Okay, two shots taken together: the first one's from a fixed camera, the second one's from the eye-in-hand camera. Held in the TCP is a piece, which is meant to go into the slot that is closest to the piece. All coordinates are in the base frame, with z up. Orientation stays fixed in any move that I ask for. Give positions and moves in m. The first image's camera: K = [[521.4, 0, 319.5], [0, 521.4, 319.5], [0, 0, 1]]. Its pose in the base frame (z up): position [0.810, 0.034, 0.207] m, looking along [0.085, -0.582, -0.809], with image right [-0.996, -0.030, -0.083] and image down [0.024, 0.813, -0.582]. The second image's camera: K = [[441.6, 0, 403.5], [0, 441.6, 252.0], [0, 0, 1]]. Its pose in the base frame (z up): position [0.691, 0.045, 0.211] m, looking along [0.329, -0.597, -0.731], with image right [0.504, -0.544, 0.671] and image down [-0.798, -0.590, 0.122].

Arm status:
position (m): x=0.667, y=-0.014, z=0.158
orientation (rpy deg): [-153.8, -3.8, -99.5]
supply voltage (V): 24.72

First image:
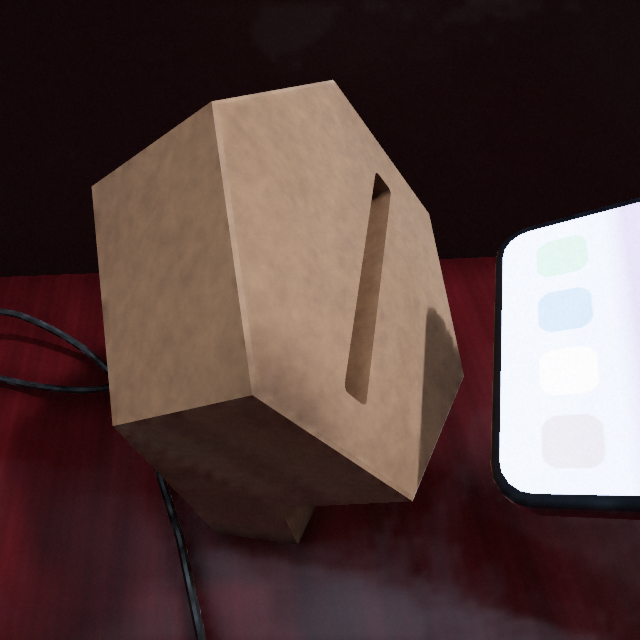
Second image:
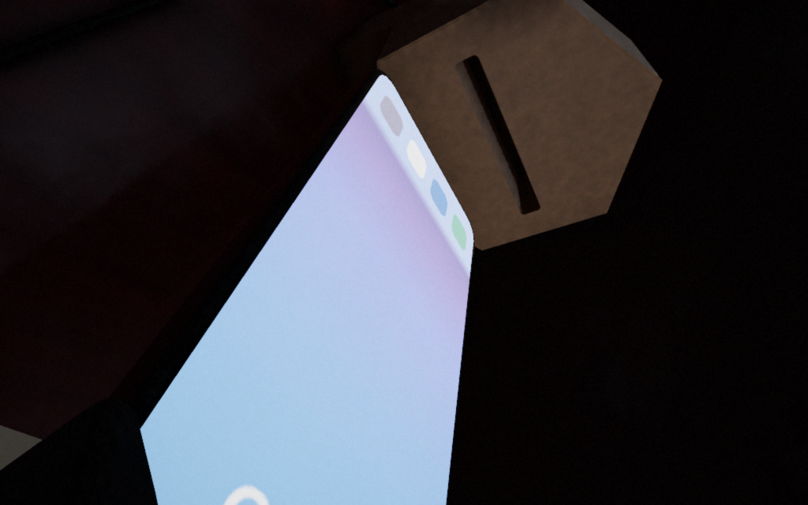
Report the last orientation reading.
[-153.8, -3.8, -99.5]
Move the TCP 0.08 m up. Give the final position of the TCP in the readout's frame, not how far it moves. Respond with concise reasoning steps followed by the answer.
Now at x=0.667, y=-0.014, z=0.158
Move by x=0.000, y=0.000, z=0.080
x: 0.667 + 0.000 = 0.667
y: -0.014 + 0.000 = -0.014
z: 0.158 + 0.080 = 0.238
Answer: x=0.667, y=-0.014, z=0.238
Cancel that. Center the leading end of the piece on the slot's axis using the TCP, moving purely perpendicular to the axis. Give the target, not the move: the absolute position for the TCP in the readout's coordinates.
x=0.677, y=-0.035, z=0.178
